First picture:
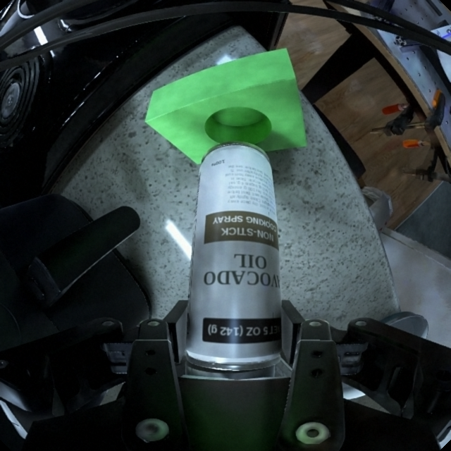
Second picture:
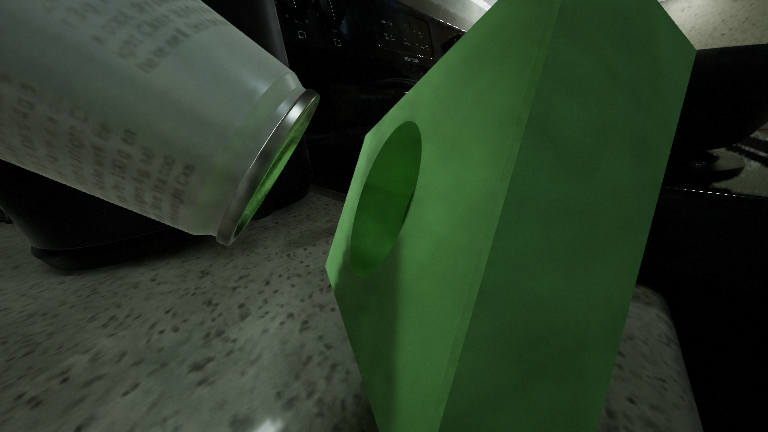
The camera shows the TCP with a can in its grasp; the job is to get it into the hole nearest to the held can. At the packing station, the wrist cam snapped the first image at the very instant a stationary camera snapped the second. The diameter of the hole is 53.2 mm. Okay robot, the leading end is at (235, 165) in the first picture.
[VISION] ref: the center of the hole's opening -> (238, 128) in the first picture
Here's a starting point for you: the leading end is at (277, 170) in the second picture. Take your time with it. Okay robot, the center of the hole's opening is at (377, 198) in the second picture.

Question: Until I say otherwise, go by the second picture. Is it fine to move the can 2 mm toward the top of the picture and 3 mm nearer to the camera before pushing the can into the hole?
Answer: No. Tilt the can's back end 13 degrees toward the bottom of the picture and 3 degrees further from the camera, pivoting on its leading end. Then make that move, and guide it straight in.
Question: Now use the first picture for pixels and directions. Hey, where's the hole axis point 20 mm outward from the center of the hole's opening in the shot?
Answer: (238, 149)
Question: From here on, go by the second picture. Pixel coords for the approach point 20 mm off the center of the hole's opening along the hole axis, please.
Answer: (319, 178)
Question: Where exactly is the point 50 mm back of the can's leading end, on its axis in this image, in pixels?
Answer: (53, 42)
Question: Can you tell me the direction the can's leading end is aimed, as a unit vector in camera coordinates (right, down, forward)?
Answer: [0.78, 0.47, 0.40]
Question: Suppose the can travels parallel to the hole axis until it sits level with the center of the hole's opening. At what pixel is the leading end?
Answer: (373, 202)
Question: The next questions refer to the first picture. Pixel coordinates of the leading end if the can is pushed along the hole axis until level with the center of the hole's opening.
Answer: (235, 130)
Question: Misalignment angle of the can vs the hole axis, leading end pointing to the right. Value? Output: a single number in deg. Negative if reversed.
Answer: 0
